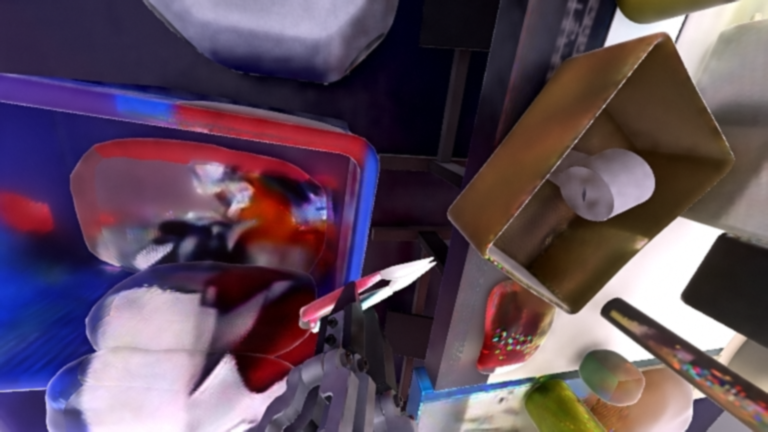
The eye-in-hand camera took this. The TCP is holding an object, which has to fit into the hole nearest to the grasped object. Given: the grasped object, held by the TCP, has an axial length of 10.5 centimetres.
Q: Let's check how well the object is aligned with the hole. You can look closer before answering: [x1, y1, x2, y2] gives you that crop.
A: [340, 60, 690, 410]
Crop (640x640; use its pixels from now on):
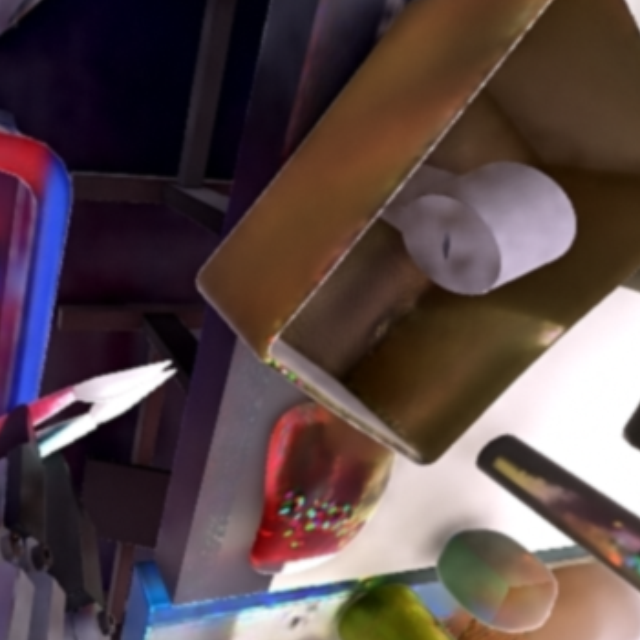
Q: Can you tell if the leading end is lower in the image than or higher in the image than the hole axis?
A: higher
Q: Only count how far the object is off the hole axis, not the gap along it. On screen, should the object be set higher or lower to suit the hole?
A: lower
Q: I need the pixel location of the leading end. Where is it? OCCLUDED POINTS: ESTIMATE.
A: (173, 365)
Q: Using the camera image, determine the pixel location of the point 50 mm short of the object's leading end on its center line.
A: (51, 424)
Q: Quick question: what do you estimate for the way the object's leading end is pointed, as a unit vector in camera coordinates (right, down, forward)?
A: [0.87, -0.46, -0.15]
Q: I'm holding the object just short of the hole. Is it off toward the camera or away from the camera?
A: It's off toward the camera.
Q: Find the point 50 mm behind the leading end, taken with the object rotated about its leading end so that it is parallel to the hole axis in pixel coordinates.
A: (45, 426)
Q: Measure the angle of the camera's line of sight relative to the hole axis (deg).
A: 53°
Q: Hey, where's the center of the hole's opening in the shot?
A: (446, 245)
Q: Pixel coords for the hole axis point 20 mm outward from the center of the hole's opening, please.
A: (397, 268)
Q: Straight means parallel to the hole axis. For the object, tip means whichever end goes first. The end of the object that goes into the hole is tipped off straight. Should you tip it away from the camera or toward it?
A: away
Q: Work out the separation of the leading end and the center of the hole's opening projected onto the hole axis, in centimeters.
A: 10.9 cm
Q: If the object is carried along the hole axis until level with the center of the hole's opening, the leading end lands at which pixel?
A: (446, 236)
